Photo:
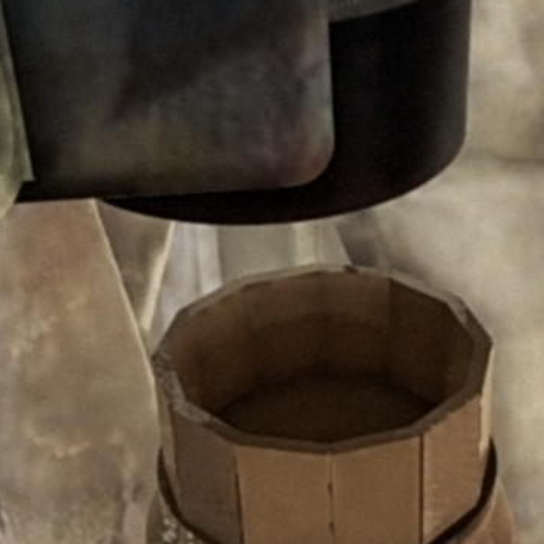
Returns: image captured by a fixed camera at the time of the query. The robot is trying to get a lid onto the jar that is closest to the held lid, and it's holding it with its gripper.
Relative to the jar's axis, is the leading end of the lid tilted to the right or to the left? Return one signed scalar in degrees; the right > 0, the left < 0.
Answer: 0
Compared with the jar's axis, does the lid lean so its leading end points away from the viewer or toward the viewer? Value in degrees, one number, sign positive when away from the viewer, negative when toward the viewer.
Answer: -1
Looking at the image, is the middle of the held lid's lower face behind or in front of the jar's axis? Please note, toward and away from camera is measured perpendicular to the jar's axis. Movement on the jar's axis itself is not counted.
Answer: Behind
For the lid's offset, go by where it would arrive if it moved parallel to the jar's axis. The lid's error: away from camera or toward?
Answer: Away from the camera.
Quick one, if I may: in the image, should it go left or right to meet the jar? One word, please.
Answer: right
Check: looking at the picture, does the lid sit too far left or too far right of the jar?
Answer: Too far left
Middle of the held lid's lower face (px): (256, 129)
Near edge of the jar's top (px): (330, 454)
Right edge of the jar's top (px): (492, 340)
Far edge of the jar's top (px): (315, 260)
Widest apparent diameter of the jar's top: 336 px
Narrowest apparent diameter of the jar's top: 190 px
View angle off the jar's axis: 56°
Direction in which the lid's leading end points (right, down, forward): [0.03, 0.86, 0.52]
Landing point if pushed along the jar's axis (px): (268, 335)
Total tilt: 1°
